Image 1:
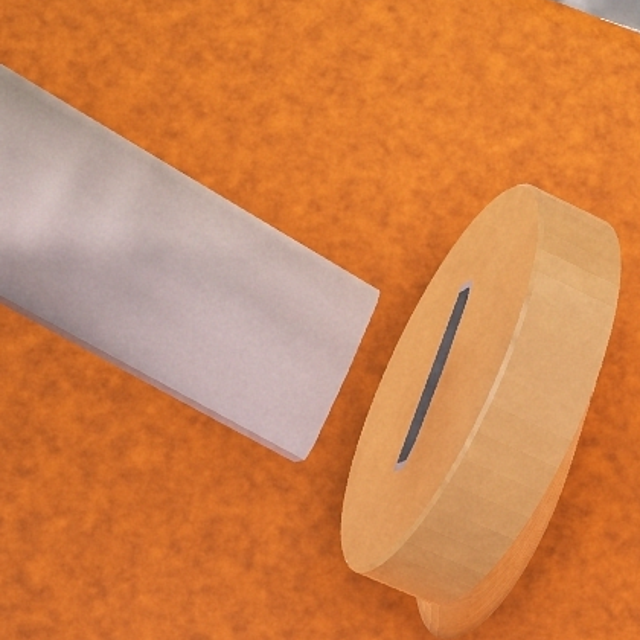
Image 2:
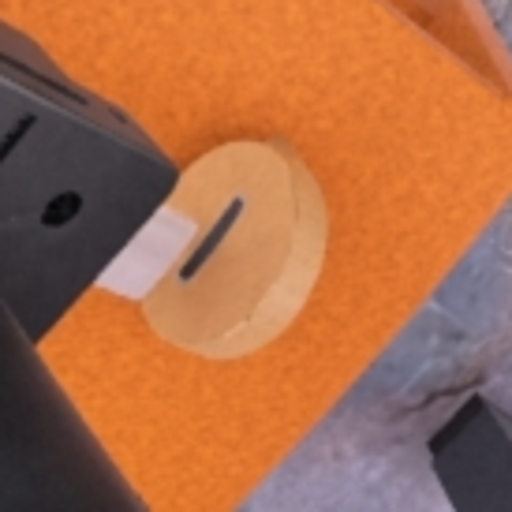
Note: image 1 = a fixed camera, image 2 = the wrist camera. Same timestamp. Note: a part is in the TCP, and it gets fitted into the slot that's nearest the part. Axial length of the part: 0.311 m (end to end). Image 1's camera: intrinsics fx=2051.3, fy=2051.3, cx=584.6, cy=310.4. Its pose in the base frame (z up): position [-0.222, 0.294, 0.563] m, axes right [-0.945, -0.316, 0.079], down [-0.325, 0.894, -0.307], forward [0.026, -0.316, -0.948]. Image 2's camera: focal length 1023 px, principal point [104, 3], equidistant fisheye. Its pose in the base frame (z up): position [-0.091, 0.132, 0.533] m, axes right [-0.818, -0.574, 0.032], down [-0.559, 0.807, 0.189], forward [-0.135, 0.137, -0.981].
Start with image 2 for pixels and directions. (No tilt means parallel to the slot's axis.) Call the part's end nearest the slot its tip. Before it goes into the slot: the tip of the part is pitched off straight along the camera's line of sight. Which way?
Away from the lens

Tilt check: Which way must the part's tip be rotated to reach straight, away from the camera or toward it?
The tip must be rotated 9° toward the camera.

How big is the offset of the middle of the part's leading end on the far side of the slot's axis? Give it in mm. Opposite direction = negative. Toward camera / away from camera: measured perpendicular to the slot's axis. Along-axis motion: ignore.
-4.5

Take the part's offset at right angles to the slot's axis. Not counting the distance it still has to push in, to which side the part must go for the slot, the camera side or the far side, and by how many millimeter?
To the far side, 4.5 mm.

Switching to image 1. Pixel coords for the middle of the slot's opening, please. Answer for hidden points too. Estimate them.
[435, 373]

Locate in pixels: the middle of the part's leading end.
[340, 375]

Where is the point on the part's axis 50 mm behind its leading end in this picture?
[41, 201]

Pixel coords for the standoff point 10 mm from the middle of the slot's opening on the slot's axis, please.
[377, 347]

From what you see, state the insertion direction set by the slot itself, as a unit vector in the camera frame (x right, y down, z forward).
[0.86, 0.41, 0.30]

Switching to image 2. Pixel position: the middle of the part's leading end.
[166, 261]

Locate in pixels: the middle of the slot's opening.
[211, 241]

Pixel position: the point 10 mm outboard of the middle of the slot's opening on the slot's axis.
[187, 229]

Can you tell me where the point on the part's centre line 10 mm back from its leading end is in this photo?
[143, 251]

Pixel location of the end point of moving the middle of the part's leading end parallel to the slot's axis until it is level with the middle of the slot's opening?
[204, 278]

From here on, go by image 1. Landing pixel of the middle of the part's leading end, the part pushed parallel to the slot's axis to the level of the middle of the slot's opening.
[434, 417]

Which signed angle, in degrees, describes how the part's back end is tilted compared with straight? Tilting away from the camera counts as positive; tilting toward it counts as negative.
-7°

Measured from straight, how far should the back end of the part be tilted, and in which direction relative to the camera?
7°, away from the camera
